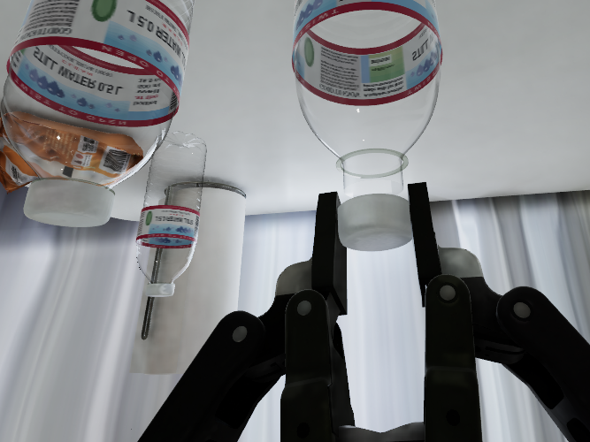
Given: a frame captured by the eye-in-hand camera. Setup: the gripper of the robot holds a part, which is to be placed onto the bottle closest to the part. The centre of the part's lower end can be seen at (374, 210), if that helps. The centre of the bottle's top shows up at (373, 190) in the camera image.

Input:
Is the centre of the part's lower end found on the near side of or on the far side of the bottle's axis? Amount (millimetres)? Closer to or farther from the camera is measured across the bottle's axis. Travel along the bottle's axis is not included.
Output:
Far side, 2.2 mm

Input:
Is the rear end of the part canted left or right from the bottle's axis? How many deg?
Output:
Right, 1 deg

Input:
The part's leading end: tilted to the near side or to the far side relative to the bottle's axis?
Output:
Far side
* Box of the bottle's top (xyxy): [344, 179, 403, 199]
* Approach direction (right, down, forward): [-0.05, -0.92, 0.39]
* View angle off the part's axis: 65 deg

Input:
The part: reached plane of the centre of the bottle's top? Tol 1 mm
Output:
No
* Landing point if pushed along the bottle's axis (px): (373, 192)
